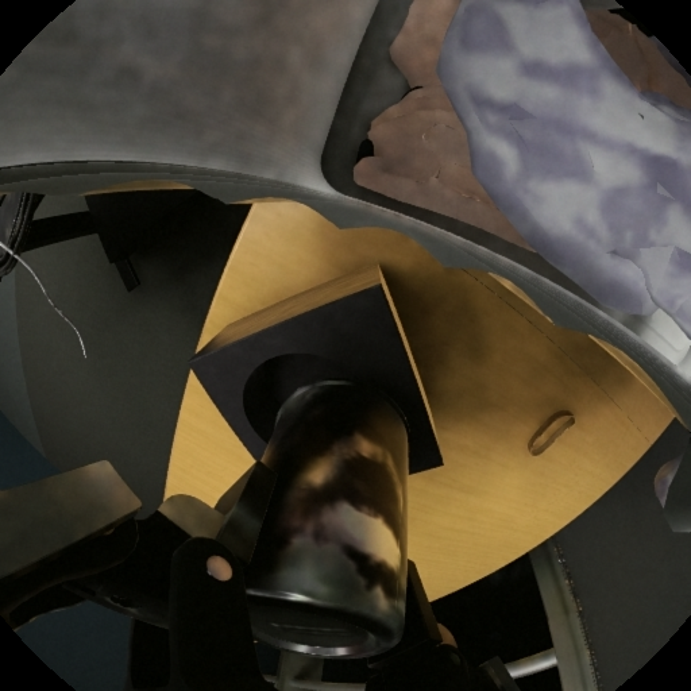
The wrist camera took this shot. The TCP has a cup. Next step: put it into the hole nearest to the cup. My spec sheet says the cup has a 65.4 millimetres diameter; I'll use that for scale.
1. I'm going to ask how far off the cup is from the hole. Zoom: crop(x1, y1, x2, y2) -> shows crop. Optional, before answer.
crop(120, 260, 540, 680)
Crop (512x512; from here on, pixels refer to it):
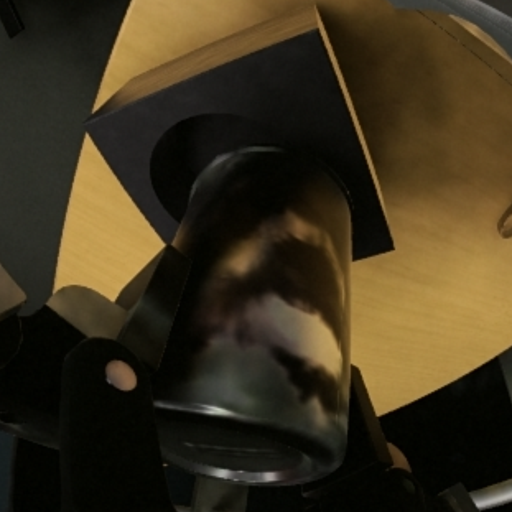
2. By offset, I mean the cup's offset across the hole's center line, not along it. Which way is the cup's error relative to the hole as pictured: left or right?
Right
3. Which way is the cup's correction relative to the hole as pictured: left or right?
Left
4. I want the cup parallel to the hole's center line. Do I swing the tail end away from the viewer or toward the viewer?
Away
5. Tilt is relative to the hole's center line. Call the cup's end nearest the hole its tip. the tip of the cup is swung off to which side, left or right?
right
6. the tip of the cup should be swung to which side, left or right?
left
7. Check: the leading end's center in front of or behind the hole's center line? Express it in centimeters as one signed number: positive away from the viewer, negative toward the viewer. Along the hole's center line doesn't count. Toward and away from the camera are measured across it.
0.5
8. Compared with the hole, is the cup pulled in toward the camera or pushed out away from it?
Pushed out
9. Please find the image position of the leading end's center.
[270, 221]
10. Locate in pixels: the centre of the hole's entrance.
[227, 188]
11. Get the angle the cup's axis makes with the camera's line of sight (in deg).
35.0°
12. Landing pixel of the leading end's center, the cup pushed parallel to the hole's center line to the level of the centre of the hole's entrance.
[272, 207]
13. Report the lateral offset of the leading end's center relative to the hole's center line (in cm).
1.9 cm
